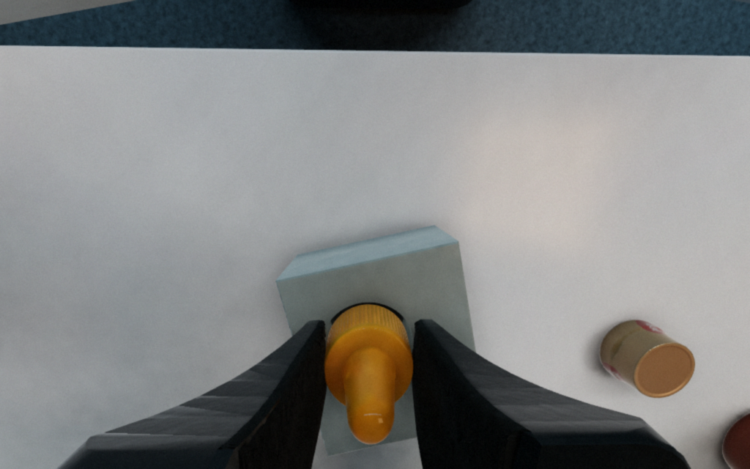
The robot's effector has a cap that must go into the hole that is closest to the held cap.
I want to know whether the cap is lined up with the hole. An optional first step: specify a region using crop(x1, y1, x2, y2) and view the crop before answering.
crop(220, 150, 530, 460)
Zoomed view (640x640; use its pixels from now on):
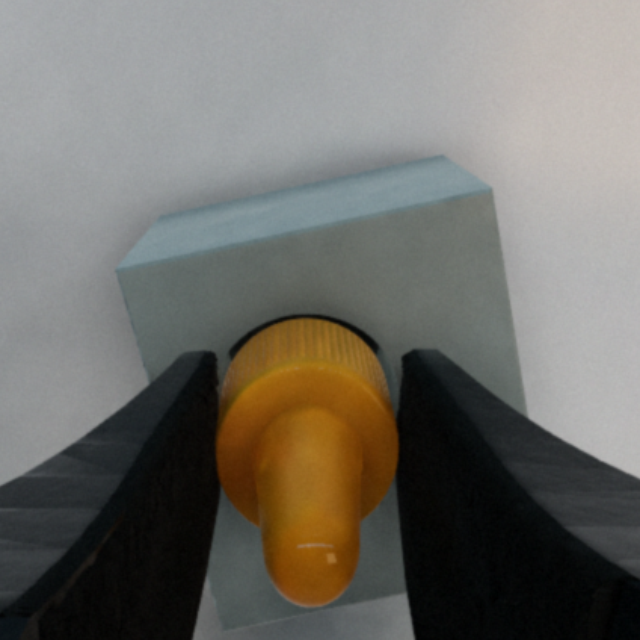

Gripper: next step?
Swing the cap's tail end 6.6° further from the camera, pivoting on its leading end. Shift the cap 3.6 mm further from the camera. Then slide it straight in.

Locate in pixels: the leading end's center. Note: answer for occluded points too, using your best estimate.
[305, 397]

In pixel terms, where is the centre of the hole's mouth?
[305, 402]

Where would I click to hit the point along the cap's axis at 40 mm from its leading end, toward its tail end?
[311, 544]

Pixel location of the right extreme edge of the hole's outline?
[399, 398]

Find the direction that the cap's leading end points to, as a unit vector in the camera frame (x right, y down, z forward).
[-0.04, -0.08, 1.00]

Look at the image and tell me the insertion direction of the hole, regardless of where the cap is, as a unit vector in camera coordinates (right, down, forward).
[-0.04, -0.20, 0.98]

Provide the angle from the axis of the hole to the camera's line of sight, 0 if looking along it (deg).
32.2°

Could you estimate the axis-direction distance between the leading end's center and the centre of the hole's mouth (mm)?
4.2 mm

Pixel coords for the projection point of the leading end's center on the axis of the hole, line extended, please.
[306, 414]

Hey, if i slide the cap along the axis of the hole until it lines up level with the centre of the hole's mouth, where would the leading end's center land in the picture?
[304, 385]

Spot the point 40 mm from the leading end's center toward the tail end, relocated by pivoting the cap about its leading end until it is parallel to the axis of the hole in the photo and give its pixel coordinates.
[310, 577]

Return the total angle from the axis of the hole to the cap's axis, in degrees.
6.6°
